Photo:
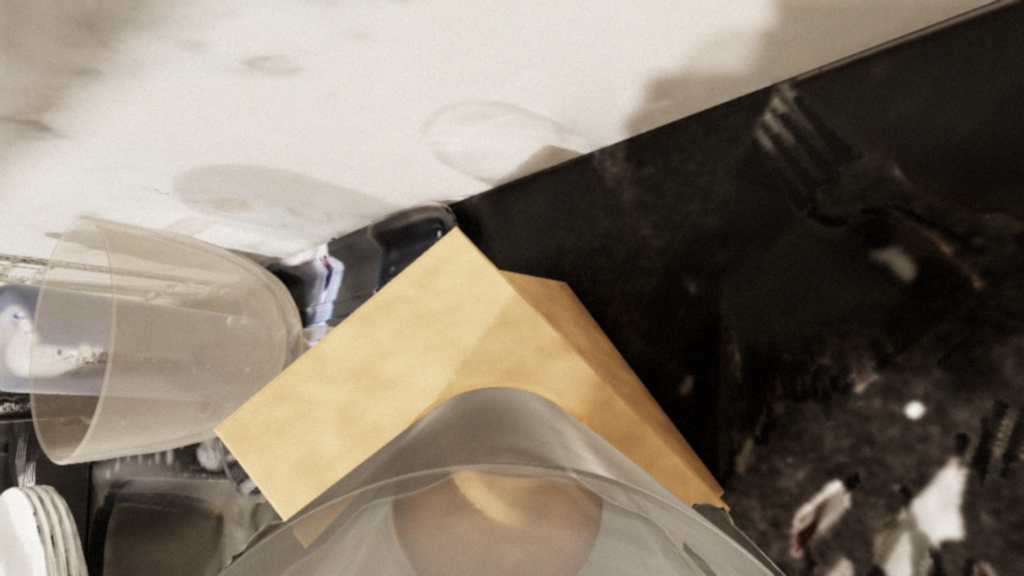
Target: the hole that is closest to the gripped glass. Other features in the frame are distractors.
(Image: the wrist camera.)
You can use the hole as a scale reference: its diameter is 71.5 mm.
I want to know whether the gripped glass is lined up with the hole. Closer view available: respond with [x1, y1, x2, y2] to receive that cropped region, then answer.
[240, 136, 680, 576]
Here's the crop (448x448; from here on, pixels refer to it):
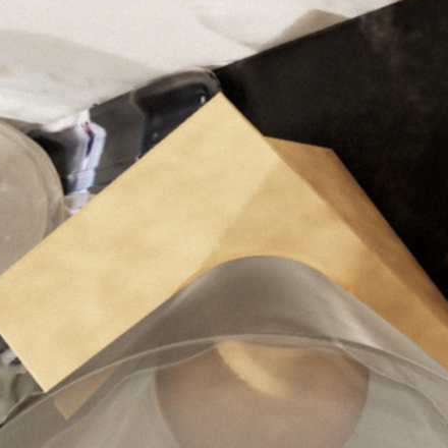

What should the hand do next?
Tilt the gripped glass's rear end 9.3° toward the top of the picture, pivoting on its leading end. Then push it straight in.

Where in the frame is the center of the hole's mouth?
(263, 370)

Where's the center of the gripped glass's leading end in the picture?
(262, 370)

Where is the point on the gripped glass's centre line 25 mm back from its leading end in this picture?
(262, 391)

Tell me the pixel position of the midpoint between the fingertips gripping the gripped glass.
(258, 411)

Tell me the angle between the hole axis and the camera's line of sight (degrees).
2.0

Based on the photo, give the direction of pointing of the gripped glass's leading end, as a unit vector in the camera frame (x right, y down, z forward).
[-0.02, 0.13, 0.99]

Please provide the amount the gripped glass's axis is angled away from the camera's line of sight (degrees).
11.3

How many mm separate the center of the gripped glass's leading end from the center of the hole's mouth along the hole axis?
Can't tell exactly when looking along the axis: roughly 0 to 15 mm. A side view would settle it.

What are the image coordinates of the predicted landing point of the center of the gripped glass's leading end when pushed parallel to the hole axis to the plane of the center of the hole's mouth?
(262, 370)
